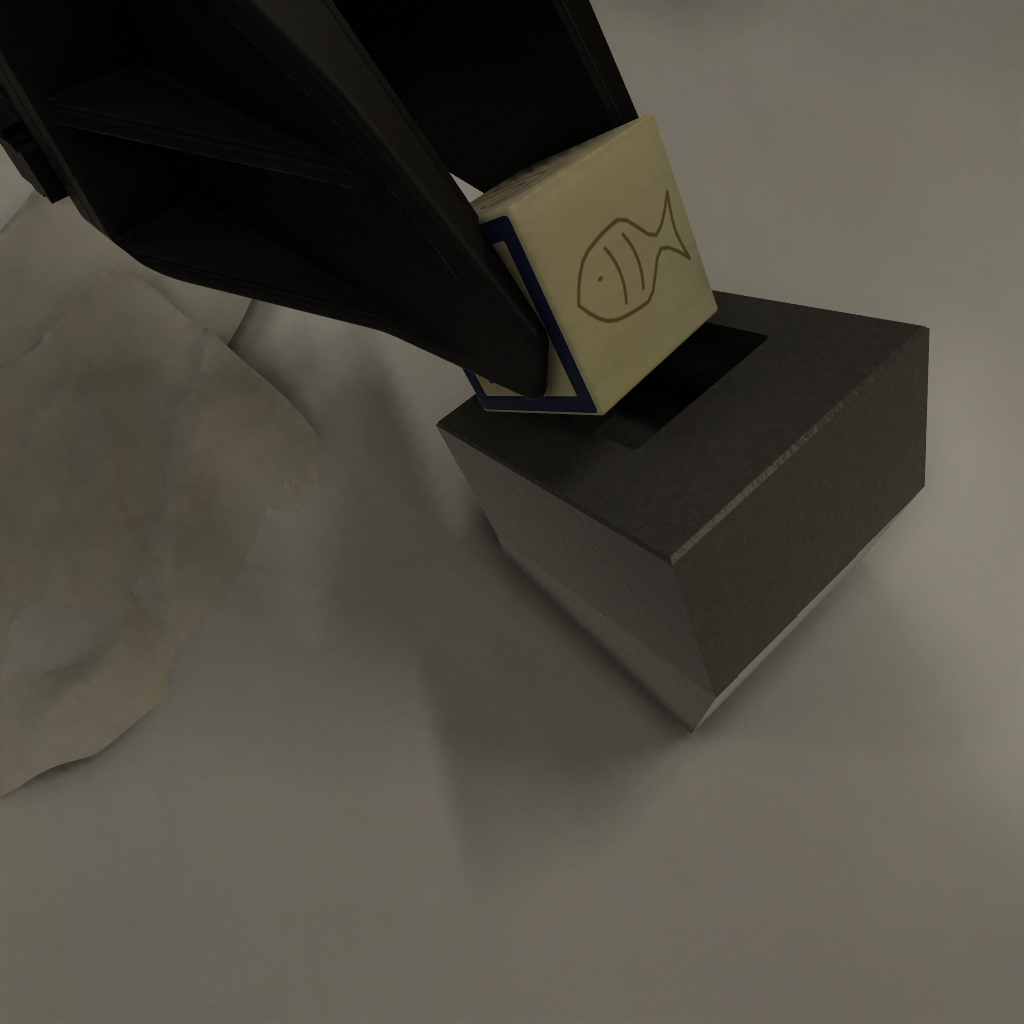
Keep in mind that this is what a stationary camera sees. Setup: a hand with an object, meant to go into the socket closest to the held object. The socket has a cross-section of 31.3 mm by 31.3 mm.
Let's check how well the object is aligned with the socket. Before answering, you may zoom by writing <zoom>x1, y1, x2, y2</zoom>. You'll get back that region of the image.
<zoom>310, 70, 820, 580</zoom>
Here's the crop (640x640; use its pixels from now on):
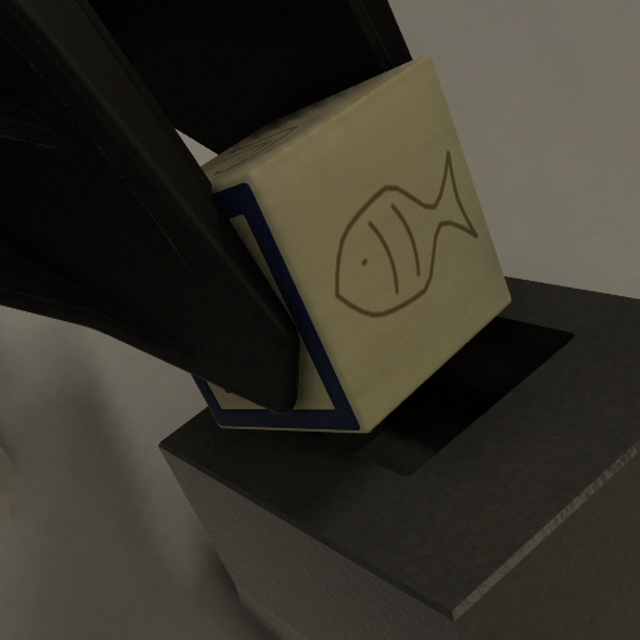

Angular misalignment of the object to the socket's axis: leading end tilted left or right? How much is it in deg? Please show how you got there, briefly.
Leading end at [359, 369]
20 mm back along its center line: [293, 221]
If it were straight, that would be at [309, 223]
The difference has a component of 15.3 px left
At about 8.78 px/mm, that's 15.3 / 8.78 = 1.7 mm
Its back end leans asin(1.7 / 20) = 5° that way, so its leading end points right
Answer: 5° right

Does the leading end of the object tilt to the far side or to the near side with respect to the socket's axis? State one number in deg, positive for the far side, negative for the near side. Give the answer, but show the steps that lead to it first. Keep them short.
If it were straight, the object would be seen about 60° from end-on
It's seen about 70° from end-on
Its back end leans 70 - 60 = 10° to the far side, so its leading end points to the near side
Answer: -10

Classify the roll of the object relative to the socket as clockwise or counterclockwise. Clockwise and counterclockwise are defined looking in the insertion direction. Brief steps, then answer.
Across its leading end, its midline runs from [284, 433] to [426, 311]
Matched to the socket, that would run from [274, 432] to [438, 310]
So it's rolled about 9° counterclockwise
Answer: Counterclockwise

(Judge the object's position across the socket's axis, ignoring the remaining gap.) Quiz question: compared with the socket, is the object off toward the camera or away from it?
Toward it

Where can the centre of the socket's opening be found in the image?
[408, 375]

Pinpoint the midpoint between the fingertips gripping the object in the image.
[385, 296]

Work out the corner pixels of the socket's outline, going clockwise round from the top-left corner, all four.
[260, 412], [409, 297], [578, 334], [407, 477]

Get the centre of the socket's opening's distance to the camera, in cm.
12.1 cm

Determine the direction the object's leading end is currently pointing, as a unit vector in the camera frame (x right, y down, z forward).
[0.44, 0.77, 0.46]

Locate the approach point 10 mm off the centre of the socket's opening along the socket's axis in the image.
[389, 312]

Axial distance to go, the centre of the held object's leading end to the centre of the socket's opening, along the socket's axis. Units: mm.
7.0 mm

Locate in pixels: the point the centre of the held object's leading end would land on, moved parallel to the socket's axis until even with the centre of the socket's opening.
[373, 412]

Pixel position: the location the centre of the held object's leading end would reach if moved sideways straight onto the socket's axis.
[395, 332]
